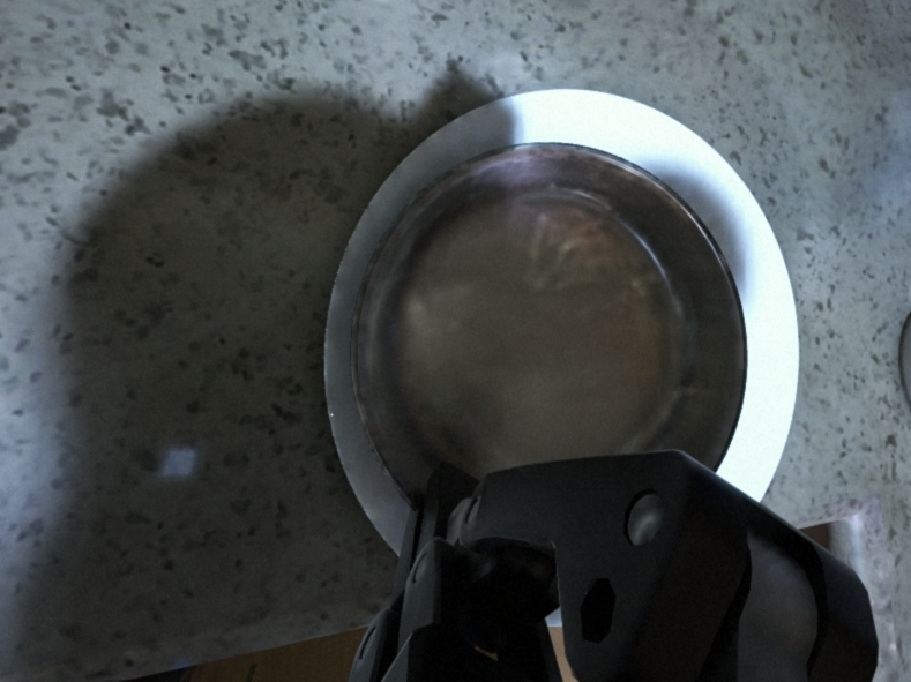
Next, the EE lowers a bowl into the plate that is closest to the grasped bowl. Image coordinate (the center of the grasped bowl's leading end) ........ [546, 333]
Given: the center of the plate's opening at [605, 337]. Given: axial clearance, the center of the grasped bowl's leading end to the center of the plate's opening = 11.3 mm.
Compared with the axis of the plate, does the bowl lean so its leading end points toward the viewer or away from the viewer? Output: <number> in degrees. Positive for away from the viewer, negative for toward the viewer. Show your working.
If it were straight, the bowl would be seen about 22° from end-on
It's seen about 16° from end-on
Its back end leans 22 - 16 = 6° toward the viewer, so its leading end points away from the viewer
Answer: 6
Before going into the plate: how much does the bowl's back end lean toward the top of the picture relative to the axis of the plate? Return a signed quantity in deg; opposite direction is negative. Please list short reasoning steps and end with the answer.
Leading end at [546, 333]
20 mm back along its center line: [562, 334]
If it were straight, that would be at [568, 338]
The difference has a component of 2.8 px toward the top of the picture
At about 3.01 px/mm, that's 2.8 / 3.01 = 0.9 mm
Its back end leans asin(0.9 / 20) = 3° that way, so its leading end points toward the bottom of the picture
Answer: 3
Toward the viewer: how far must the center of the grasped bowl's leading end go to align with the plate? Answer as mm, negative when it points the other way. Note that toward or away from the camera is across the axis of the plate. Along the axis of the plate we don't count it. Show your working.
Leading end at [546, 333], plate at [605, 337]
Gap along the axis ≈ 11.3 mm
Pushed straight in, it lands at [535, 330]
Its miss has a component of 69.6 px toward the viewer
Scale that way ≈ 2.18 px/mm
Offset = 69.6 / 2.18 = 31.9 mm
Answer: -31.9
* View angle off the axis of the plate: 30°
